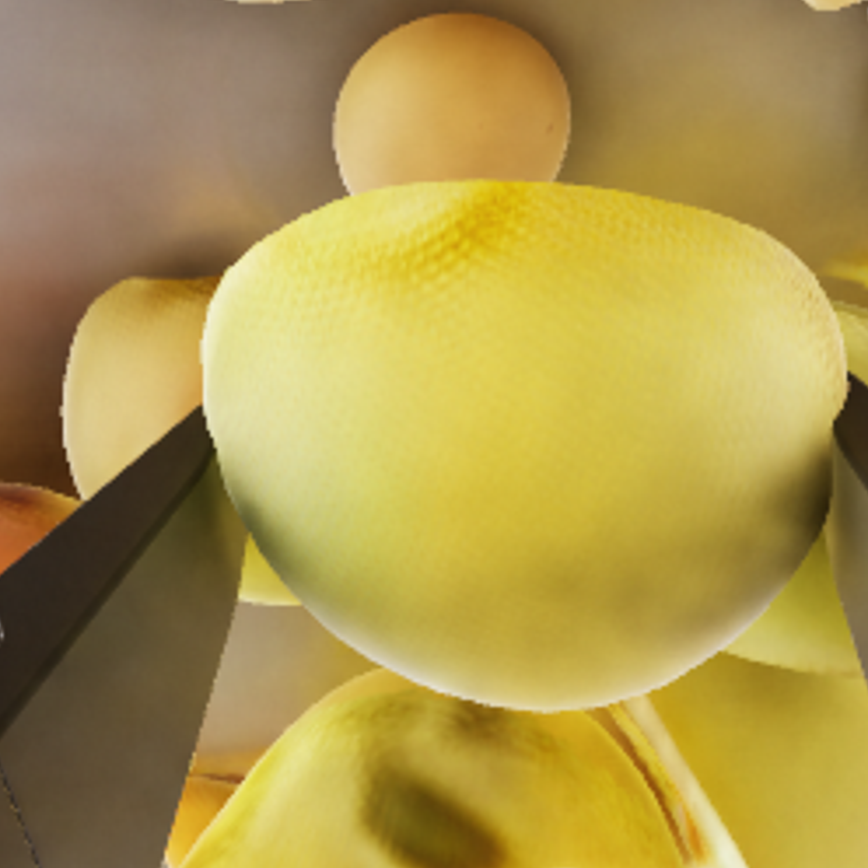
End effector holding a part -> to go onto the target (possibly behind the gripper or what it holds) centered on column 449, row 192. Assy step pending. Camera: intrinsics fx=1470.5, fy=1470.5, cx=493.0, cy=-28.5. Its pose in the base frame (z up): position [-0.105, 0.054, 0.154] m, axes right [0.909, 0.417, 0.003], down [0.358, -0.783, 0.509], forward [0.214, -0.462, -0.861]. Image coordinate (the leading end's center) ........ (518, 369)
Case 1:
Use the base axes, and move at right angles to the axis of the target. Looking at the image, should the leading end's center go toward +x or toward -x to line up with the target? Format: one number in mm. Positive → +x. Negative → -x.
-5.9
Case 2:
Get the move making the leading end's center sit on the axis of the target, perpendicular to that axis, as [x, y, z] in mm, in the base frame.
[-5.9, -5.9, 0.0]
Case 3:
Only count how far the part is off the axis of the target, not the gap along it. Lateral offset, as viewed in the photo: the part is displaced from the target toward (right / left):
Right
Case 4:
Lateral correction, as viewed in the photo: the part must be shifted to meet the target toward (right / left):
Left
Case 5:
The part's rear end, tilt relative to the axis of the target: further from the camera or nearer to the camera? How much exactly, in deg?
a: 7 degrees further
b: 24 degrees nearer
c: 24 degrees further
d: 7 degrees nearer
a
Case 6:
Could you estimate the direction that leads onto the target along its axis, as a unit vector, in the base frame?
[0.00, 0.00, -1.00]
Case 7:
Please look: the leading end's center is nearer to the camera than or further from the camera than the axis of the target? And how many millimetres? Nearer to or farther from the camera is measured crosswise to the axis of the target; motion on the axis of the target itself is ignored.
Nearer, 3.0 mm
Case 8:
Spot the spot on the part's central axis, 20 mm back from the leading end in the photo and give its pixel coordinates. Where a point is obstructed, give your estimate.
(520, 550)
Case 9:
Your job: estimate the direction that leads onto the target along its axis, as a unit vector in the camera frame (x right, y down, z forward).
[0.00, -0.51, 0.86]
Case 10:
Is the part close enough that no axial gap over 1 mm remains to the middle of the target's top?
No
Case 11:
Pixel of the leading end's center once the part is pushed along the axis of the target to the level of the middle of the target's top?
(514, 173)
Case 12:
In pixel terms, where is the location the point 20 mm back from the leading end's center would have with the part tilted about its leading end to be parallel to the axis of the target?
(522, 533)
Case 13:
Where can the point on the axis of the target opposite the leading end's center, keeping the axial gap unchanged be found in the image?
(442, 390)
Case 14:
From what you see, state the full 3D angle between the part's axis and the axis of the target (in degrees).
7 degrees
